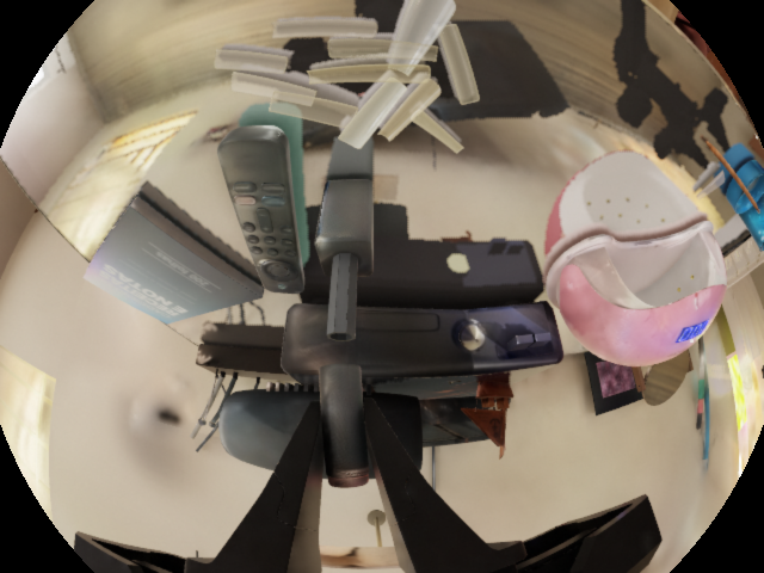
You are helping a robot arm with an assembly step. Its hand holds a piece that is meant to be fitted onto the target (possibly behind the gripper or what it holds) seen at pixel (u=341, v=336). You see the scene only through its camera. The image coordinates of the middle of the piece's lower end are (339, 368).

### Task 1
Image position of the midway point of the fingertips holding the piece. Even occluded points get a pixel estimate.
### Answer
(345, 402)
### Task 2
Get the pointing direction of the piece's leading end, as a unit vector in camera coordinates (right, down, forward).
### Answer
[-0.10, -0.87, 0.48]
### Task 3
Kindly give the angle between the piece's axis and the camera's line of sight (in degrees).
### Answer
77
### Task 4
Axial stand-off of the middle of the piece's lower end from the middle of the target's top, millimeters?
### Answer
14.3 mm
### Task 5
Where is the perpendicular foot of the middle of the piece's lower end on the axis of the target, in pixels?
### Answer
(339, 369)
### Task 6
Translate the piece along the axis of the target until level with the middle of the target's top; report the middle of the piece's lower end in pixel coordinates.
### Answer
(341, 335)
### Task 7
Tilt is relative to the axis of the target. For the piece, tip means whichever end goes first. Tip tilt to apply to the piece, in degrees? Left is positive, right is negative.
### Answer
-5°
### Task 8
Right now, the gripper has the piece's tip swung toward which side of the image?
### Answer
Left
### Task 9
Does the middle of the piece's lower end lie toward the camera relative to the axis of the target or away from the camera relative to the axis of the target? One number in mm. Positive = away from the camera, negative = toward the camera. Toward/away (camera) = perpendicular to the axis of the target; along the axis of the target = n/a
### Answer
-1.9
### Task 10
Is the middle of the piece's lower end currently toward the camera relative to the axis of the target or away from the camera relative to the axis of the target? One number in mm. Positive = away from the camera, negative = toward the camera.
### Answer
-1.9
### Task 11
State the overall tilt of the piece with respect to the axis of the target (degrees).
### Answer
5
